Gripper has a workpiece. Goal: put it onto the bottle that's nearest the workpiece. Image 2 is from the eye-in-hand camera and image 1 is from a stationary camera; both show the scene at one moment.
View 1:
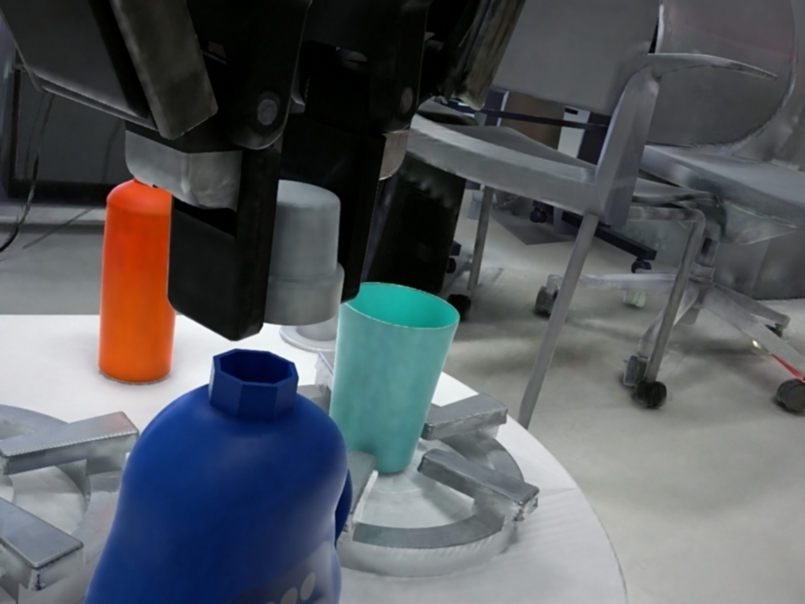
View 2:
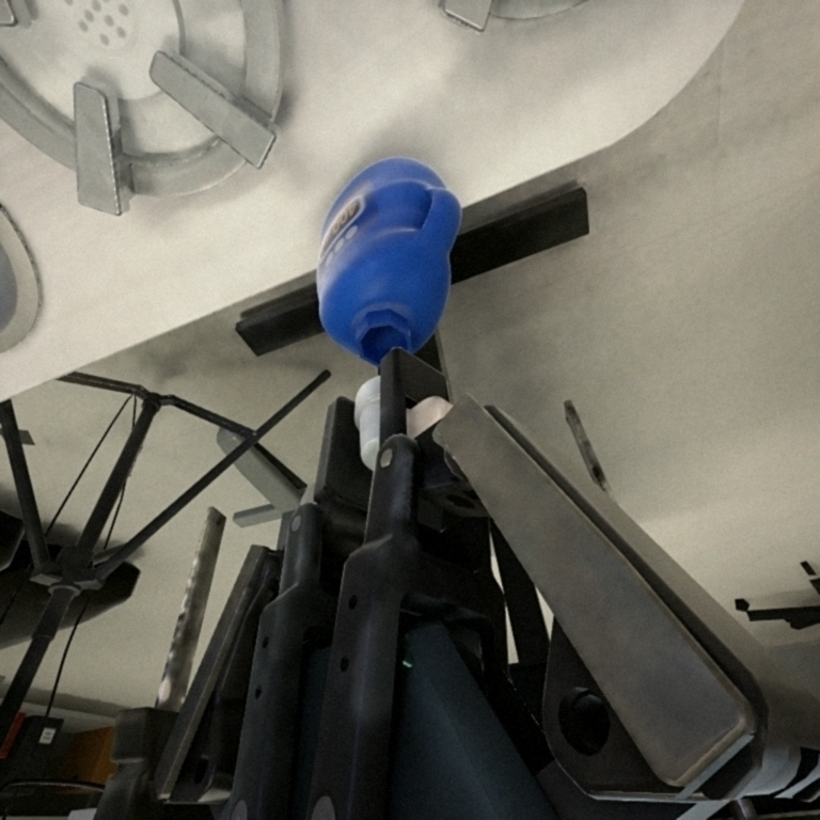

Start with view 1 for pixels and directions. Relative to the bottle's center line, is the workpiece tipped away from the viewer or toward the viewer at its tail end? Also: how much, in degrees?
0°
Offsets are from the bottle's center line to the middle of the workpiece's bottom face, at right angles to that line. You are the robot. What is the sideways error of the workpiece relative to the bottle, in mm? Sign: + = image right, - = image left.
+2.6 mm
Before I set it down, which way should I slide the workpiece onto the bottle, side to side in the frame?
Left
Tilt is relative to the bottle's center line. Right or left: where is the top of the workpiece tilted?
left
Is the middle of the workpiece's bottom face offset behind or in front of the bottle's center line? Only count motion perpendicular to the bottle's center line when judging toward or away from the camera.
In front
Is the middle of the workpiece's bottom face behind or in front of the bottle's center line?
In front
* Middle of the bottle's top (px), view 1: (255, 366)
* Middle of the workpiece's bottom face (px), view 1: (278, 302)
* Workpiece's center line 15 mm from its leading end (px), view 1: (287, 233)
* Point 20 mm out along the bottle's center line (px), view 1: (268, 282)
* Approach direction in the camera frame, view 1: [-0.20, 0.92, 0.33]
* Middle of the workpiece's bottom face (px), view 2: (393, 401)
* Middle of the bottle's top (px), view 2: (384, 345)
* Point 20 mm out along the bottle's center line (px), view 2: (385, 383)
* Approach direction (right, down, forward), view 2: [-0.06, -0.70, 0.71]
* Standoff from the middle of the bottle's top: 19.1 mm
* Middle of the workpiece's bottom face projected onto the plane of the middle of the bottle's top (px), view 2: (392, 365)
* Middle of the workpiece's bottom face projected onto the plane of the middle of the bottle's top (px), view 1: (265, 385)
